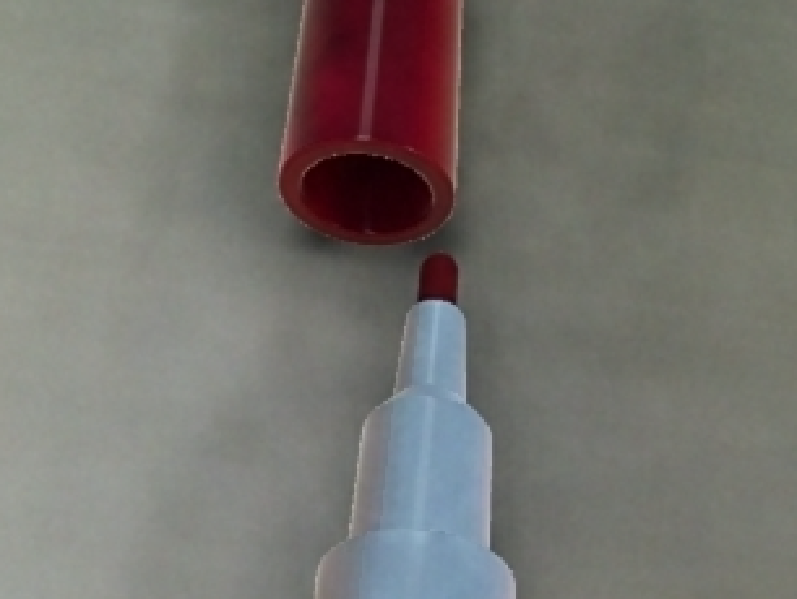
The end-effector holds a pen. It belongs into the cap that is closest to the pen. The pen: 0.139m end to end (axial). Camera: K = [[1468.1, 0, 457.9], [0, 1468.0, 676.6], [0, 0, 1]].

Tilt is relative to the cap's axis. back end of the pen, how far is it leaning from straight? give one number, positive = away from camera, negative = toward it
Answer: -11.1°
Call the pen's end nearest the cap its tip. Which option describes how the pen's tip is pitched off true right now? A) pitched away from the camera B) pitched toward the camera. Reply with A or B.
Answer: A
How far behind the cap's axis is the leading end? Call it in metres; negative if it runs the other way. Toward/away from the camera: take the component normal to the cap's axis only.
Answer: -0.0031
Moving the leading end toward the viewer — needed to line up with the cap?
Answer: no
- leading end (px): x=440, y=258
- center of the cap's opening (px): x=366, y=196
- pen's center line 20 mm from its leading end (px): x=427, y=437
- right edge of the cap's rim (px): x=432, y=203
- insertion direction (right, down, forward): [0.06, -0.96, 0.28]
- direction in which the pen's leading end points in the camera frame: [0.05, -0.89, 0.46]
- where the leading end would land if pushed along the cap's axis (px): x=445, y=184
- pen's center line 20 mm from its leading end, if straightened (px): x=425, y=460
